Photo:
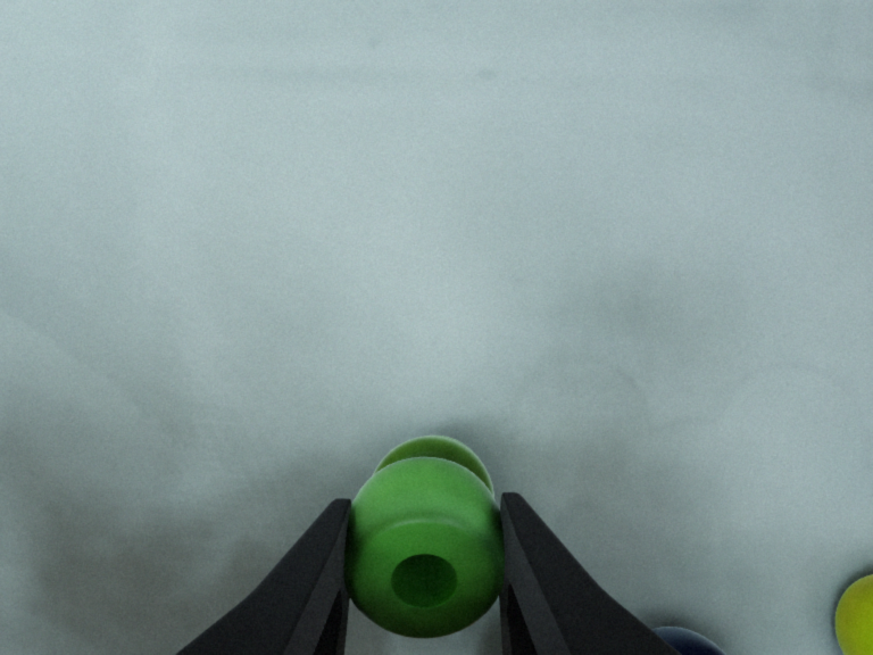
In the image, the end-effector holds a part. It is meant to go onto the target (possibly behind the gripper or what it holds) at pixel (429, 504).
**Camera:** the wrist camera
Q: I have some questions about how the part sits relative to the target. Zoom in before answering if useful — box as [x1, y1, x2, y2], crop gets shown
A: [290, 370, 540, 620]
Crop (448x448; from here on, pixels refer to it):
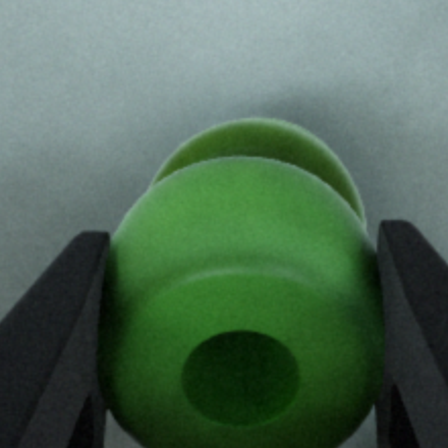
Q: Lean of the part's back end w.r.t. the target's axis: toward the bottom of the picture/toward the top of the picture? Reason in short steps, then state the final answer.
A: Leading end at (241, 256)
10 mm back along its center line: (241, 318)
If it were straight, that would be at (235, 267)
The difference has a component of 52.8 px toward the bottom of the picture
At about 10.77 px/mm, that's 52.8 / 10.77 = 4.9 mm
Its back end leans asin(4.9 / 10) = 29° that way, so its leading end points toward the top of the picture
=> Down
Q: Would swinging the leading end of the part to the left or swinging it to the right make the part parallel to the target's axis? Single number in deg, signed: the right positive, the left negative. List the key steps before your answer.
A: Leading end at (241, 256)
10 mm back along its center line: (241, 318)
If it were straight, that would be at (235, 267)
The difference has a component of 5.1 px to the right
At about 10.29 px/mm, that's 5.1 / 10.29 = 0.5 mm
Its back end leans asin(0.5 / 10) = 3° that way, so its leading end points to the left
=> +3
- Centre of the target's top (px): (249, 240)
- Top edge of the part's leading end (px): (241, 148)
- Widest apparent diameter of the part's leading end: 244 px
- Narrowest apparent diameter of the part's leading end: 206 px
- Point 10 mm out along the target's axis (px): (245, 249)
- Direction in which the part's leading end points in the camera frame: [-0.02, -0.32, 0.95]
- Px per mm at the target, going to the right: 8.4
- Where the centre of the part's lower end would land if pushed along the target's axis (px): (247, 242)
